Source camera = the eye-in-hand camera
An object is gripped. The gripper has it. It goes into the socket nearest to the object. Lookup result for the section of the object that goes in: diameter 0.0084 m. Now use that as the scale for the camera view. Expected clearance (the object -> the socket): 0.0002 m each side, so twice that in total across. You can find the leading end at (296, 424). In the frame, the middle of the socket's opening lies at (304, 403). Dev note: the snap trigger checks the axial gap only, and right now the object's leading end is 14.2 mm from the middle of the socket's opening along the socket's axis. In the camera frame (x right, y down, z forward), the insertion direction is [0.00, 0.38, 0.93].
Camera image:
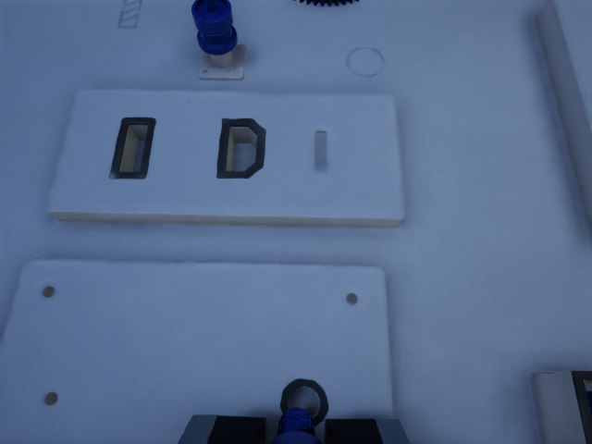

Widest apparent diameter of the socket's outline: 35 px
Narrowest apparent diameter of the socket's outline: 32 px
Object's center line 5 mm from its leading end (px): (295, 433)
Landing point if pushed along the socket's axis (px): (296, 421)
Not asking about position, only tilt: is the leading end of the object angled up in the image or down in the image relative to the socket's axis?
Up
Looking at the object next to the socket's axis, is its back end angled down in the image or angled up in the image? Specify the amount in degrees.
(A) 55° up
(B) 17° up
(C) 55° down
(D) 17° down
D
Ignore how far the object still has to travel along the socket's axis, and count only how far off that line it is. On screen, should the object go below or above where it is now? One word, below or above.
above
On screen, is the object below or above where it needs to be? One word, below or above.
below
